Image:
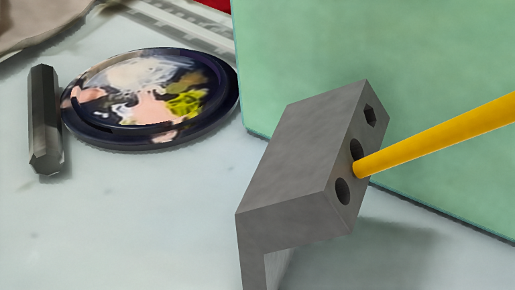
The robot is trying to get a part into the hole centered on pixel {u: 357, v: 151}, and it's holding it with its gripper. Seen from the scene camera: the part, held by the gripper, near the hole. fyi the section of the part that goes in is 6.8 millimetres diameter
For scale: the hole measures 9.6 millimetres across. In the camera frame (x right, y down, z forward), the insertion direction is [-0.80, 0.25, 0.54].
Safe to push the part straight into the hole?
Not yet. Tilt the part's back end 6° down in the image and 3° away from the camera, pivoting on its leading end. Move the part 6.2 mm up in the image and 5.9 mm away from the camera. Then slide it straight in.
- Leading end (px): (357, 170)
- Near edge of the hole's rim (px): (350, 153)
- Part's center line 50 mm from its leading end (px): (486, 118)
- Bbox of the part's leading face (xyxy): [352, 161, 363, 178]
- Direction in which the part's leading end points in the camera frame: [-0.74, 0.34, 0.58]
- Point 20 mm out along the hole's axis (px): (407, 136)
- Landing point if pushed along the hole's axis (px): (354, 171)
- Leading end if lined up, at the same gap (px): (360, 150)
